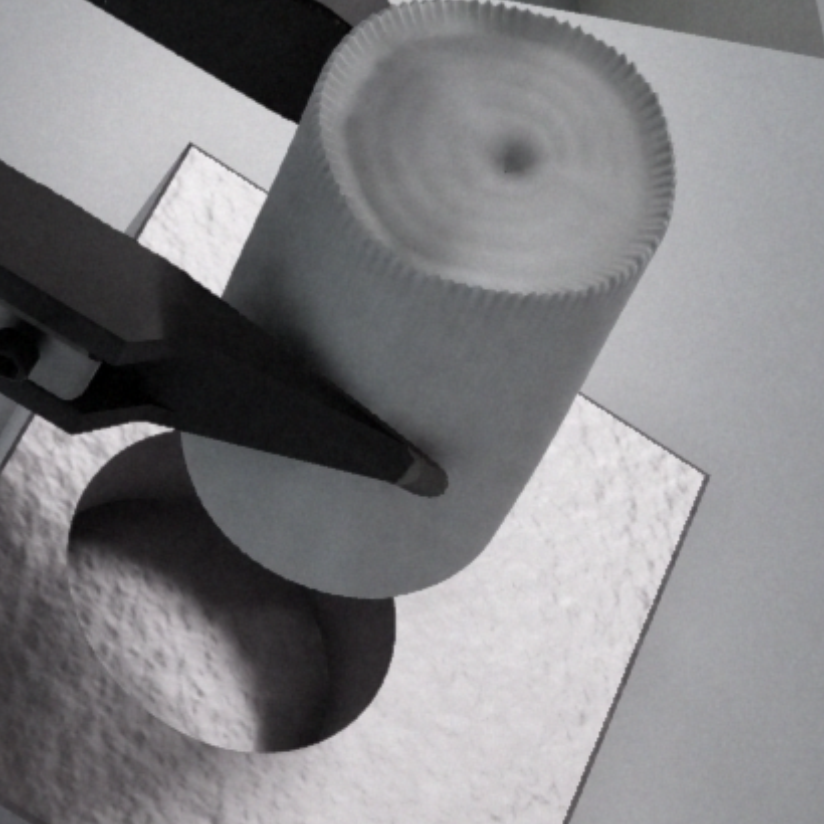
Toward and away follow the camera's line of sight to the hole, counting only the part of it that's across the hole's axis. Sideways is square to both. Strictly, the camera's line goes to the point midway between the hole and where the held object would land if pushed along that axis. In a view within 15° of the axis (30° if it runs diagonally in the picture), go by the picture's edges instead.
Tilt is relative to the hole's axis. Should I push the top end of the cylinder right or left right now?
Right
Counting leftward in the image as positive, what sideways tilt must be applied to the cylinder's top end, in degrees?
-9°
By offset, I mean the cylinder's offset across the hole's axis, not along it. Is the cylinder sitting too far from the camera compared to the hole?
Yes
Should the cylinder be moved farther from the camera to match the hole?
No
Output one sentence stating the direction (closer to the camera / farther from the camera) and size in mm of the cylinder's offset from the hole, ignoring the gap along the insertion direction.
The cylinder is 10.4 mm farther from the camera.
